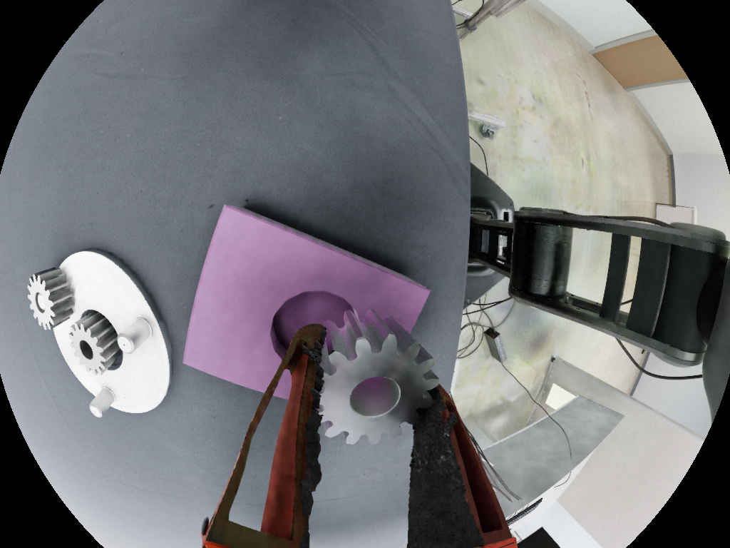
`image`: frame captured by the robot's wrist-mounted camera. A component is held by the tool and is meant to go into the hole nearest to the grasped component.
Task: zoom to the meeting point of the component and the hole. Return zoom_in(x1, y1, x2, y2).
zoom_in(270, 200, 490, 420)
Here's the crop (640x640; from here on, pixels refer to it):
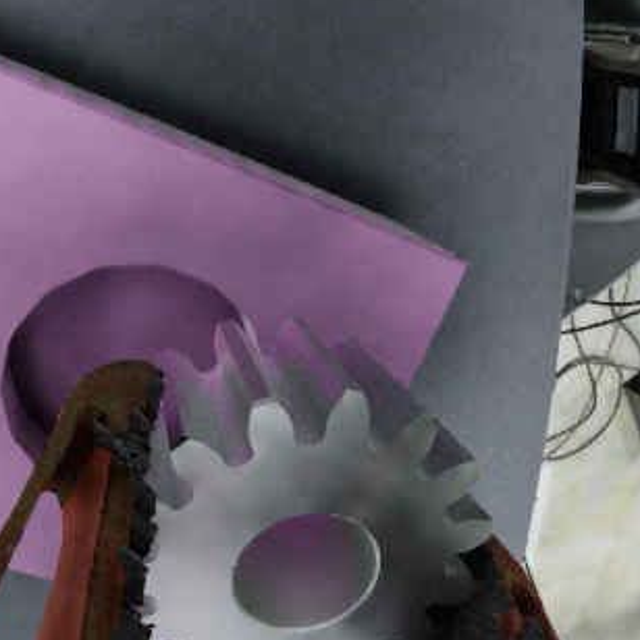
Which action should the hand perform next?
Swing the component's rear end 3 degrees away from the viewer, pivoting on its leading end. Shift the component 15 mm to the left. Then guide it straight in.
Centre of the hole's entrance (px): (134, 392)
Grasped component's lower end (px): (261, 466)
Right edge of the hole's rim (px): (263, 354)
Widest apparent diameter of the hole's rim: 264 px
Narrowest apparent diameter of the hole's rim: 239 px
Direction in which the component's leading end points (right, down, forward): [-0.20, -0.16, 0.97]
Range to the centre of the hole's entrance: 13.3 cm
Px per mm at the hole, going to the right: 5.7
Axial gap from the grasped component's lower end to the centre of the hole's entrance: 36 mm
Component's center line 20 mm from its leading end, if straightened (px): (303, 556)
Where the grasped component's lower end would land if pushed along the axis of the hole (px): (214, 362)
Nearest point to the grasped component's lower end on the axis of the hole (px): (156, 506)
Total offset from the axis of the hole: 15 mm
